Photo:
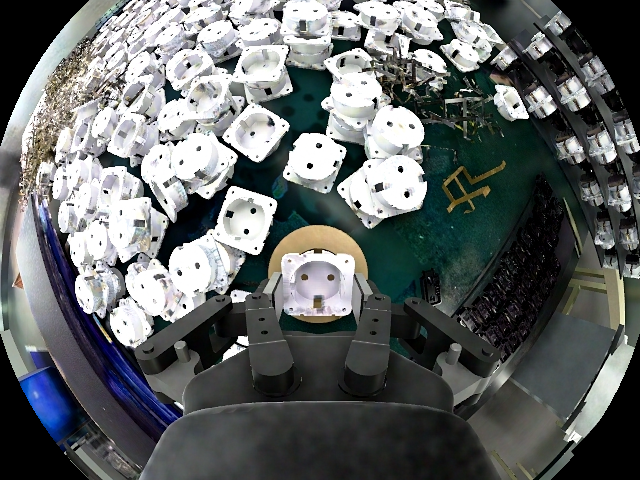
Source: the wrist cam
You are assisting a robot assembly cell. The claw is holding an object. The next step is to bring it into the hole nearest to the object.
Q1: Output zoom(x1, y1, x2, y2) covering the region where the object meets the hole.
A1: zoom(260, 190, 370, 300)
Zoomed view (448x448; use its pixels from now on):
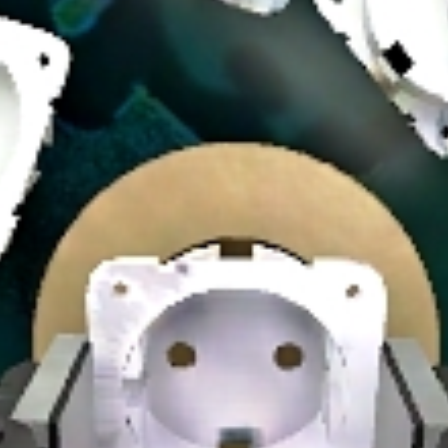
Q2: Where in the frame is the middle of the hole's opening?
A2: [235, 349]
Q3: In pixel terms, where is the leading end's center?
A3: [235, 353]
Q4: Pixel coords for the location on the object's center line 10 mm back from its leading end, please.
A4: [235, 375]
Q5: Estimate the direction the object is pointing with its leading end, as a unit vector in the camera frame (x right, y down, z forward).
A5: [-0.01, -0.21, 0.98]
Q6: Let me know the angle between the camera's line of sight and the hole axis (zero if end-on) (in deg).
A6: 9°
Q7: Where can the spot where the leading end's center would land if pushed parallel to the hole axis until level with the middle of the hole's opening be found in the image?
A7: [235, 348]
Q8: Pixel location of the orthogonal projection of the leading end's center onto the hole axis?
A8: [235, 355]
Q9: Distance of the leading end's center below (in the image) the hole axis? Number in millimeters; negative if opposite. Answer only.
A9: -0.3
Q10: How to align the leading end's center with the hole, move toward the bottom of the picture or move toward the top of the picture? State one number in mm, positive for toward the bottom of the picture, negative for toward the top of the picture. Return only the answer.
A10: 0.3
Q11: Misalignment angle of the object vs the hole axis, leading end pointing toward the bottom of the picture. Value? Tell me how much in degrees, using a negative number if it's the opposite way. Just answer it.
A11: -12
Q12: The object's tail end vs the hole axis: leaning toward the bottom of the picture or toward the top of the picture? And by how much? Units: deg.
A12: down, 12°
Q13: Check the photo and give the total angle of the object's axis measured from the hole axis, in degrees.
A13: 12°
